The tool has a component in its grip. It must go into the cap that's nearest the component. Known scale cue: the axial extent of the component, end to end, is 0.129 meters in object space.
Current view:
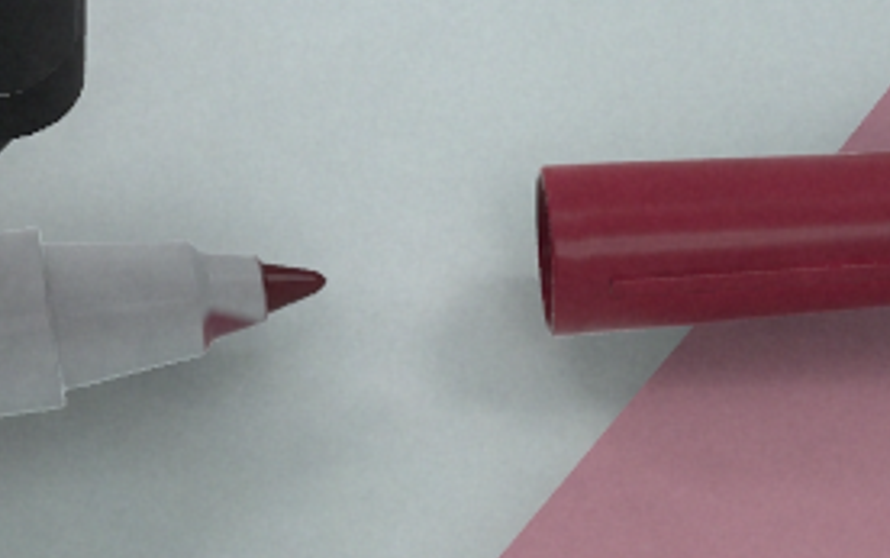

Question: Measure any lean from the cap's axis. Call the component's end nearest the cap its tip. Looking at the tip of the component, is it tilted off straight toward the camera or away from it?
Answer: Away
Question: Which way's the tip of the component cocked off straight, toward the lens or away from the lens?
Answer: Away
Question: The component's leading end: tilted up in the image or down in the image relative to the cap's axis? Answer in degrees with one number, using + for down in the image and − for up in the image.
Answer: -4
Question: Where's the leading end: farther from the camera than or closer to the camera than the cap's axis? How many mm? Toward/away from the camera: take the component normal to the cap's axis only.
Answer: Can't tell exactly from this view: probably between 3.0 mm closer and 12.0 mm farther. A closer look or another angle would help.
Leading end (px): [328, 279]
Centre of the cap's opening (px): [544, 251]
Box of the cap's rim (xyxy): [536, 176, 552, 326]
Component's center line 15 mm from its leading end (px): [164, 301]
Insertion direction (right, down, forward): [1.00, -0.07, 0.07]
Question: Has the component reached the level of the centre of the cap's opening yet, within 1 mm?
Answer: No
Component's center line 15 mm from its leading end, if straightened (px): [163, 290]
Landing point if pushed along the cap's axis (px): [544, 266]
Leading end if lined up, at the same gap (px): [328, 265]
